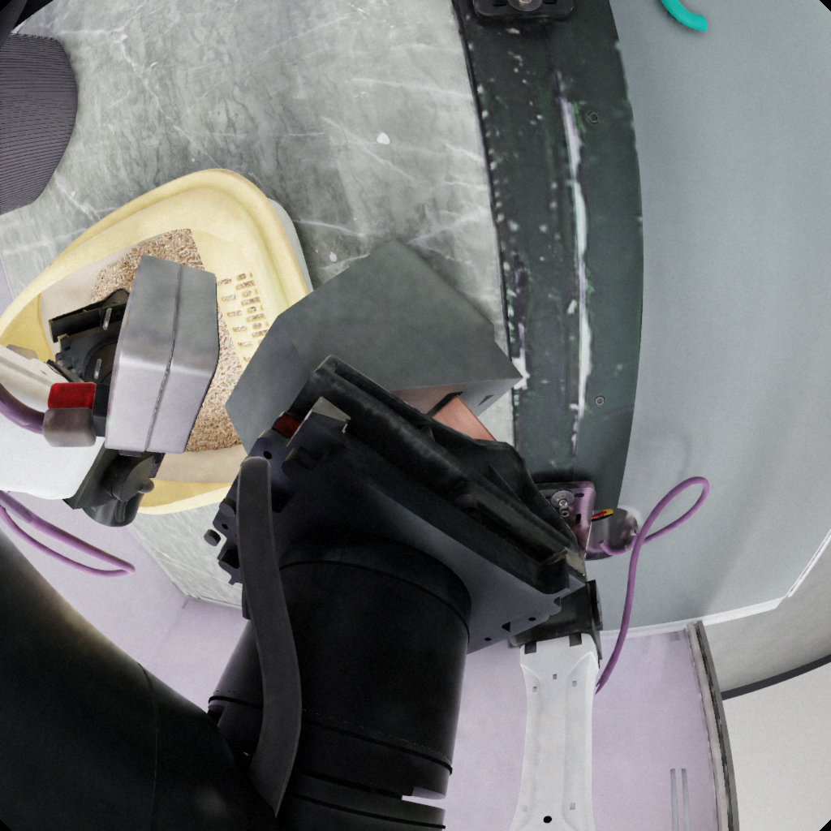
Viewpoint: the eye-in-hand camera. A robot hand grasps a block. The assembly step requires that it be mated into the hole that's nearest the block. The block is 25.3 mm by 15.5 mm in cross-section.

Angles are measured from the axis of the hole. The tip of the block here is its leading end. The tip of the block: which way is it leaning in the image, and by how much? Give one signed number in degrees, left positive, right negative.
4.6°
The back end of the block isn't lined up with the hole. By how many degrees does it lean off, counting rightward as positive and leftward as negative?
+4.6°
